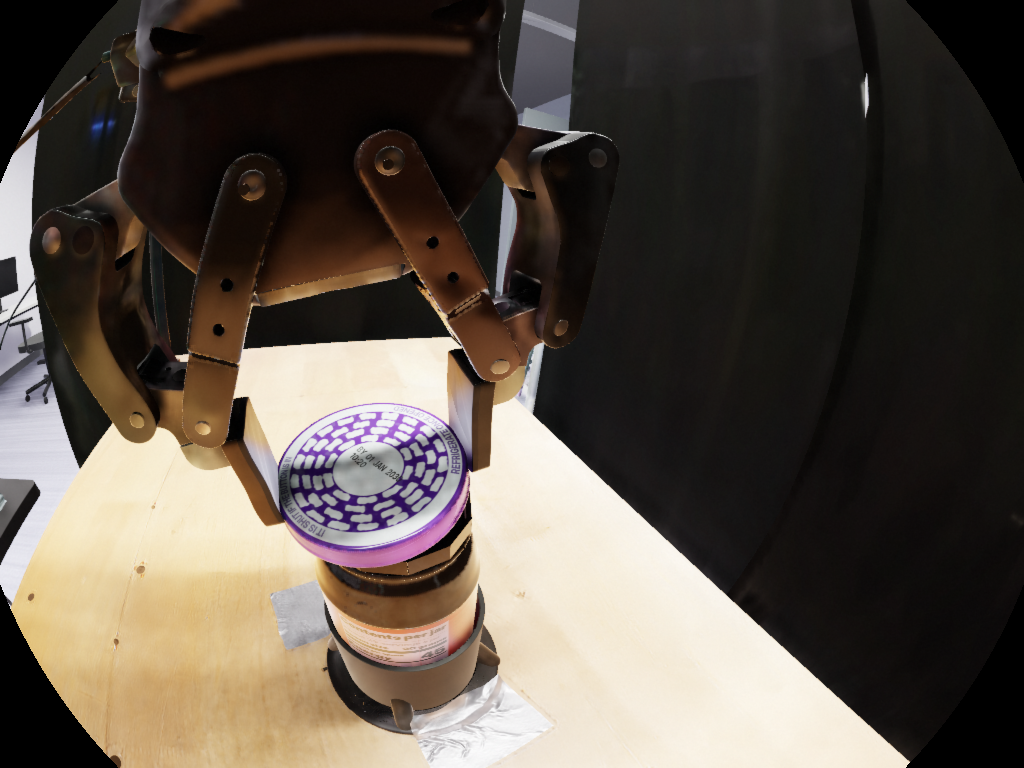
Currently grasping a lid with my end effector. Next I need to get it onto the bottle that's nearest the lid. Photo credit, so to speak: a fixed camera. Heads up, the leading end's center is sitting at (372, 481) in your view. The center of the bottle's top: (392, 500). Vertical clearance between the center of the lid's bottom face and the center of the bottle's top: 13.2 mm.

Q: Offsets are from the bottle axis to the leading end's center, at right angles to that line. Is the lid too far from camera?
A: No
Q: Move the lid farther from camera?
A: Yes
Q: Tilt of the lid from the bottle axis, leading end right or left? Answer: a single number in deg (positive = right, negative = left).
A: 7
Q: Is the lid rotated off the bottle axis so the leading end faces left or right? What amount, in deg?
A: Right, 7°
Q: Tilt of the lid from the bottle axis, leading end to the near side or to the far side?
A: Far side
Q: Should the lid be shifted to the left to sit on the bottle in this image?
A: No
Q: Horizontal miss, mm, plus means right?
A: -6.8 mm
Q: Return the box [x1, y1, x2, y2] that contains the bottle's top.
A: [313, 455, 471, 561]
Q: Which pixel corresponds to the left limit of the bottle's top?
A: (313, 504)
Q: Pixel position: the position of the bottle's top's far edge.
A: (387, 454)
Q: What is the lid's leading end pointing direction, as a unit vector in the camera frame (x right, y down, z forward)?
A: [-0.06, 0.82, 0.57]
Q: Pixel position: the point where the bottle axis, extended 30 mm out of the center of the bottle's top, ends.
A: (388, 431)
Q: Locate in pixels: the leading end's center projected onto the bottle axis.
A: (390, 472)
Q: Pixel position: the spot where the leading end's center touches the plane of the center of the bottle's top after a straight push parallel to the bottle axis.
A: (375, 509)
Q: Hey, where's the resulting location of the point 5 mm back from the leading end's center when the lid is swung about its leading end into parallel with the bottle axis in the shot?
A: (370, 469)
